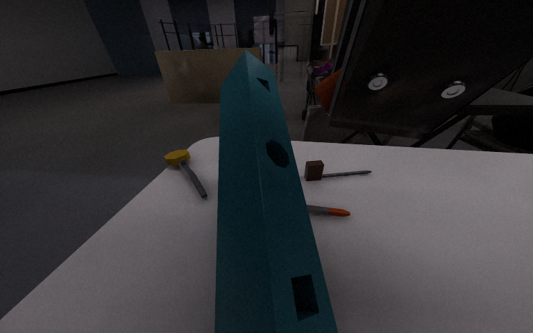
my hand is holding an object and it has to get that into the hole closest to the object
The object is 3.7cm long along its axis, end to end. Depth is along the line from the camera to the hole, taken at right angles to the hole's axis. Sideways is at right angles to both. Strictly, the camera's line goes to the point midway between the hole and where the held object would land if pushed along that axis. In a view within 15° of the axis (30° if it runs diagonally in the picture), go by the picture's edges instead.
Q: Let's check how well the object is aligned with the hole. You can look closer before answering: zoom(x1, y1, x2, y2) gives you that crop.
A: zoom(220, 50, 360, 190)
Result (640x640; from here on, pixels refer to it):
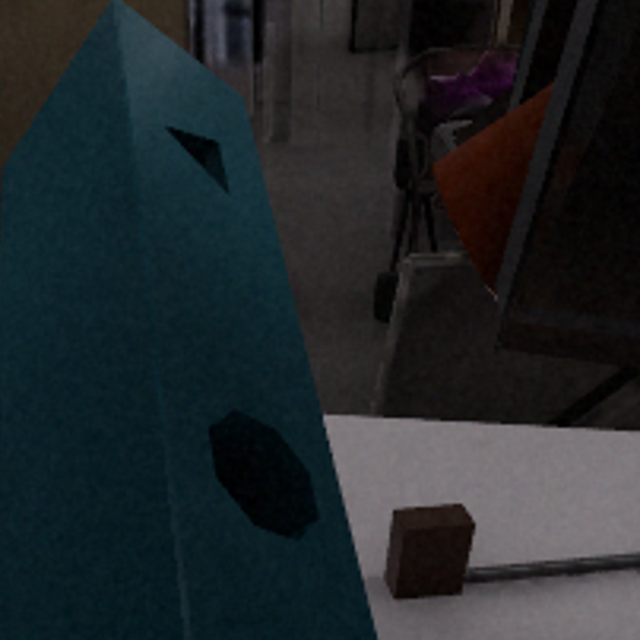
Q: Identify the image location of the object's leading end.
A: [471, 238]
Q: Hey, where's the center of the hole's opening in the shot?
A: [265, 473]
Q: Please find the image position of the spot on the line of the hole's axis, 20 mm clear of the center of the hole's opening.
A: [426, 353]
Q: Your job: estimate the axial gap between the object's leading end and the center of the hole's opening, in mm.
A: 28.6 mm
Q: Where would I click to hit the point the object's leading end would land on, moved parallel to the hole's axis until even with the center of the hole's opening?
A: [226, 439]
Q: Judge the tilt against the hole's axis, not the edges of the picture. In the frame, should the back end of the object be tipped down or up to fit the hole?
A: up
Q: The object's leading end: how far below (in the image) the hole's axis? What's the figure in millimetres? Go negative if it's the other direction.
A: -5.0
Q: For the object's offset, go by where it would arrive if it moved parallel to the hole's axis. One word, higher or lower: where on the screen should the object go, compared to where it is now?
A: lower
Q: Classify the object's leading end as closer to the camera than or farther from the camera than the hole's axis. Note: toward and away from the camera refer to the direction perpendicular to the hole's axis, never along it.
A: closer
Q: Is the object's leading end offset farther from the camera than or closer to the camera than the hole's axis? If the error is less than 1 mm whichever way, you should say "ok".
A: closer
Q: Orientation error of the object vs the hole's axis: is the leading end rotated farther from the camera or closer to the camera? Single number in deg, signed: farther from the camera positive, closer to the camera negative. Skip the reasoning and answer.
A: -5
